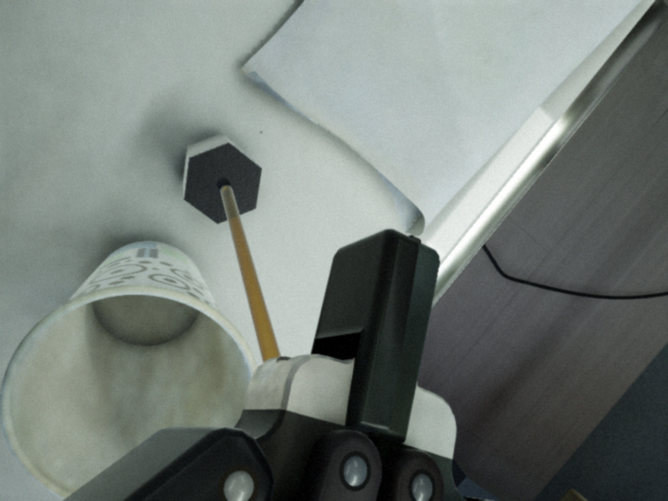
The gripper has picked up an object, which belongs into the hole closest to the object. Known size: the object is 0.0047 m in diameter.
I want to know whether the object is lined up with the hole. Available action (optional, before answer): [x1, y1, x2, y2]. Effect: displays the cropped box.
[160, 120, 260, 220]
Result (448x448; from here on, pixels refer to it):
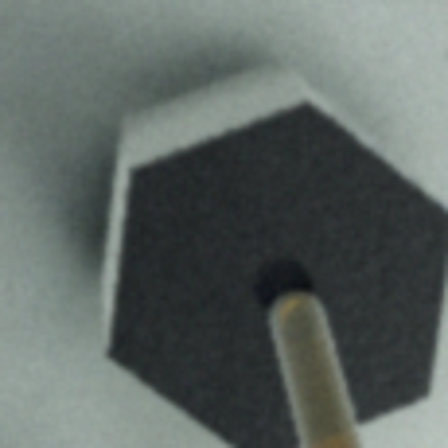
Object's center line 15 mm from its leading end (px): (314, 378)
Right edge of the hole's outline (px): (312, 285)
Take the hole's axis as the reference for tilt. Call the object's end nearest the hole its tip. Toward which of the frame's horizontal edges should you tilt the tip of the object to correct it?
Toward the bottom edge
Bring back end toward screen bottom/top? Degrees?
Toward screen top, 12°
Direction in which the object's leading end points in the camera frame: [-0.26, -0.46, 0.85]
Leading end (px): (296, 313)
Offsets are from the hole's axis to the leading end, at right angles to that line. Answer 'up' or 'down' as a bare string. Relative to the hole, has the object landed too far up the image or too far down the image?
up
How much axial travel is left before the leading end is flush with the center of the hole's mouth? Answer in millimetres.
Unclear when looking along the axis: about 7 to 35 mm. A side view would settle it.
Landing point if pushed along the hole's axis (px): (274, 261)
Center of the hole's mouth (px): (283, 286)
